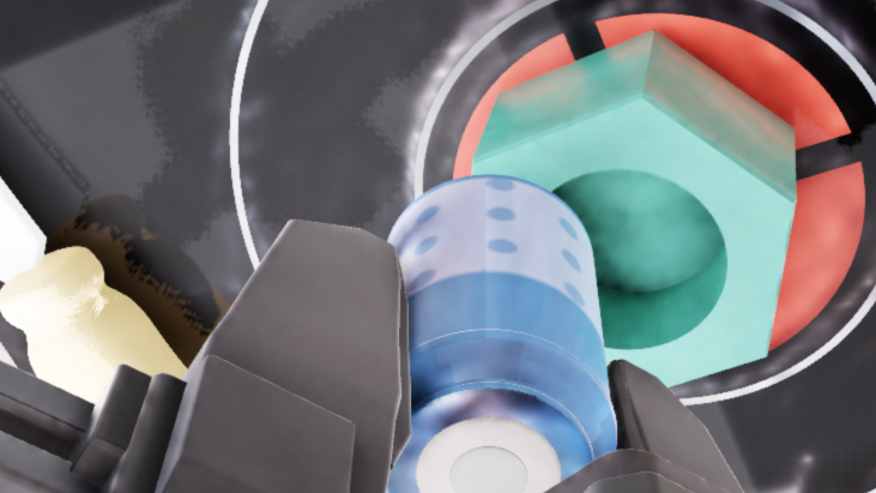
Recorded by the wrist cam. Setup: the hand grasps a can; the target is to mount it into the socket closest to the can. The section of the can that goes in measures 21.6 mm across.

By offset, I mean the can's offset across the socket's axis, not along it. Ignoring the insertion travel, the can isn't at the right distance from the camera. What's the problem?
It's too close to the camera.
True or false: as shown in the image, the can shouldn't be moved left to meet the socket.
True
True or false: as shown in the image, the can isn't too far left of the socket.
False
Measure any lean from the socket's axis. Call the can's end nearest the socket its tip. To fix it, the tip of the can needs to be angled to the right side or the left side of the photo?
It needs to be angled to the right side.
